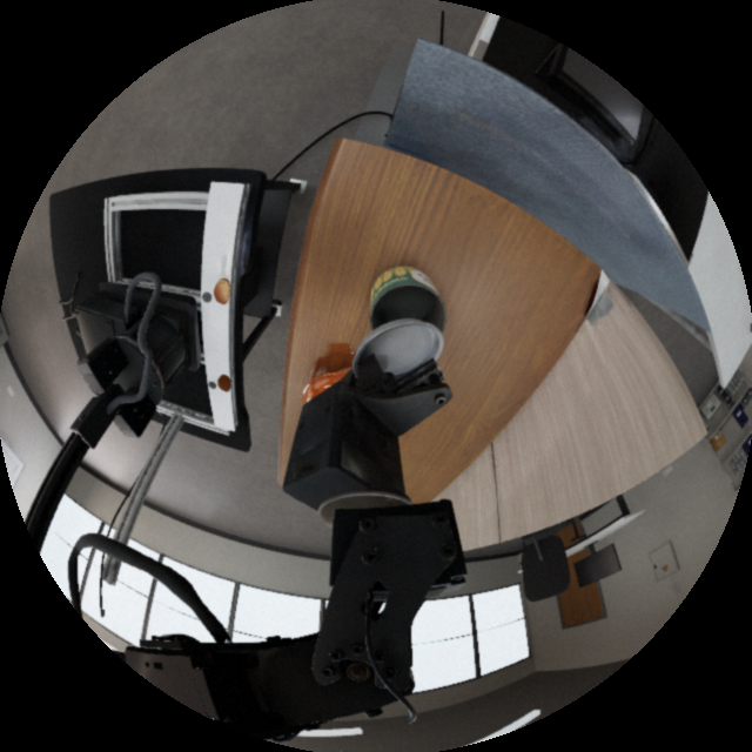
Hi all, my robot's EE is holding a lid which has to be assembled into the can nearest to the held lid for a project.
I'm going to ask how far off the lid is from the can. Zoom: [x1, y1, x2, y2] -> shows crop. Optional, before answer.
[300, 260, 470, 430]
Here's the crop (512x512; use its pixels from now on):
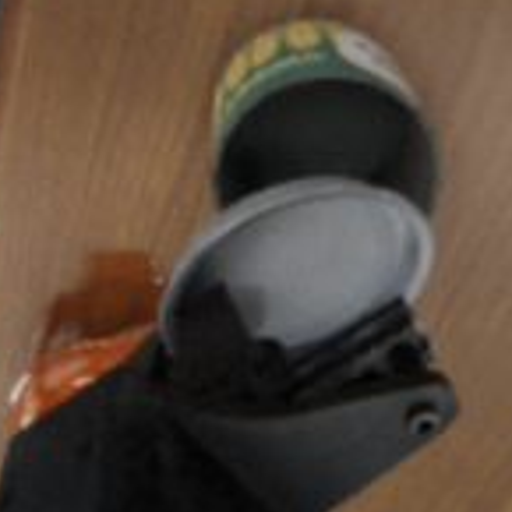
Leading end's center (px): (290, 271)
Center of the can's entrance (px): (328, 181)
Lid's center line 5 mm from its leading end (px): (297, 286)
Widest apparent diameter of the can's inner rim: 221 px
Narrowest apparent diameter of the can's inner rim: 195 px
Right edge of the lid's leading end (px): (405, 230)
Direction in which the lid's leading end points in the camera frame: [-0.28, -0.78, 0.55]
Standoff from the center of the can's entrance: 40.8 mm
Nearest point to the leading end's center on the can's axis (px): (346, 258)
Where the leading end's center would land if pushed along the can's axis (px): (280, 191)

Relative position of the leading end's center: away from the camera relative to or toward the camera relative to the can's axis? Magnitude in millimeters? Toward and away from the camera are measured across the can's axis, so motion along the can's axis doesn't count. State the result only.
Away, 0.7 mm

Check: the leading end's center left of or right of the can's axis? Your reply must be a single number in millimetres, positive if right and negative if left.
-13.6

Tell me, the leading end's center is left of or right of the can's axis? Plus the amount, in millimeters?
Left, 13.6 mm

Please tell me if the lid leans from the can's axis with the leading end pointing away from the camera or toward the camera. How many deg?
Toward, 19.1°

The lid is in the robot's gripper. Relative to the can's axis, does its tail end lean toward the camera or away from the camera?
Away

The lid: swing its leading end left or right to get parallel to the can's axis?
Right
